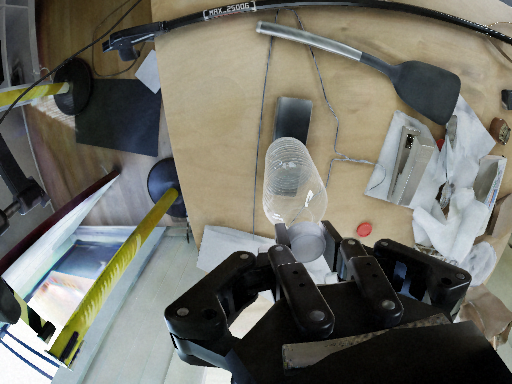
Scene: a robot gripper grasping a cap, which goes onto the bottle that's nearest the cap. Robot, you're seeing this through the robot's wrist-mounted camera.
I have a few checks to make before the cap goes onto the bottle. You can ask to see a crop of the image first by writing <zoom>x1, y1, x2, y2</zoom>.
<zoom>250, 160, 350, 260</zoom>
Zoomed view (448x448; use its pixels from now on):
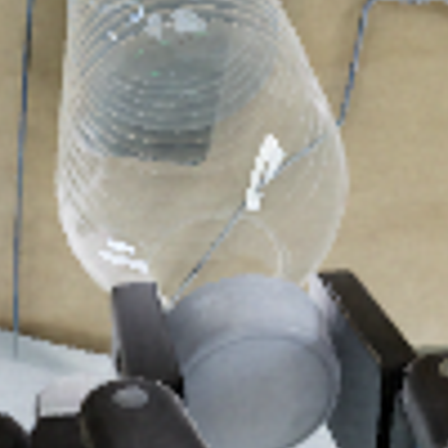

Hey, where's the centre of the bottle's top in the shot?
(217, 279)

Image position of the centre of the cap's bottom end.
(239, 350)

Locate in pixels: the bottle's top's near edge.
(205, 214)

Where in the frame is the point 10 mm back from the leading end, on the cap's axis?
(250, 391)

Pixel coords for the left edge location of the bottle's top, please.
(142, 292)

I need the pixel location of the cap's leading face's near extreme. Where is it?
(227, 276)

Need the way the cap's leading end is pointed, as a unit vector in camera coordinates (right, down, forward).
[-0.01, -0.45, 0.89]

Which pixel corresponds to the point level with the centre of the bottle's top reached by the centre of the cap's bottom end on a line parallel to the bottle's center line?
(220, 244)

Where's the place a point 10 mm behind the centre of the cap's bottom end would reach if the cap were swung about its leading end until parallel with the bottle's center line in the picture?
(245, 390)

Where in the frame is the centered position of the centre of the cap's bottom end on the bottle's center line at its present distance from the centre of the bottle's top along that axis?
(234, 387)

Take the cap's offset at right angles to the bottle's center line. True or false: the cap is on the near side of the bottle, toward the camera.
True

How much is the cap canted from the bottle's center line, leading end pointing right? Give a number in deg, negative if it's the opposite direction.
-4

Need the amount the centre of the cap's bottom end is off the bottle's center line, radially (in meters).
0.0073 m
